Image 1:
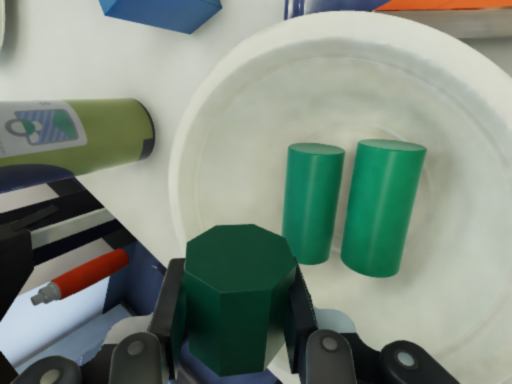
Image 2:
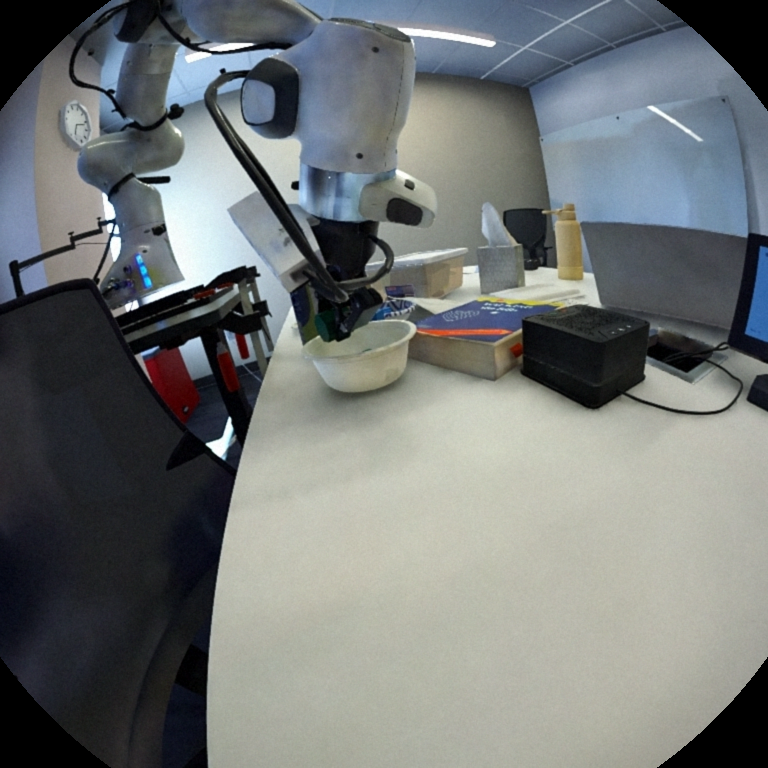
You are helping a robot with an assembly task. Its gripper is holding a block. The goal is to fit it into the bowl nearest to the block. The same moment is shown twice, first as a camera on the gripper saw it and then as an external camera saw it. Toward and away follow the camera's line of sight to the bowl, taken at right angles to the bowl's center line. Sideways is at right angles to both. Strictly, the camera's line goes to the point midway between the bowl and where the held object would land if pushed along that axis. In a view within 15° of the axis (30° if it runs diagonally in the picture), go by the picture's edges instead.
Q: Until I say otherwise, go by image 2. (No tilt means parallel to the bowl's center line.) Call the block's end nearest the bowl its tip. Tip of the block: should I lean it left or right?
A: Left.
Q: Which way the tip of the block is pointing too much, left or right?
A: It points too much to the right.
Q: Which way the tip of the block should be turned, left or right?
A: It should be turned to the left.
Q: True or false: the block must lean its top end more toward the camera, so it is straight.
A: True
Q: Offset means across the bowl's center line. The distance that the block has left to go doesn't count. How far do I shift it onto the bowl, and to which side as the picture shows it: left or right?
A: 24.3 mm to the right
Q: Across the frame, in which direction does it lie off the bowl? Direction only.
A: left
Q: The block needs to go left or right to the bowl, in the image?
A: Right
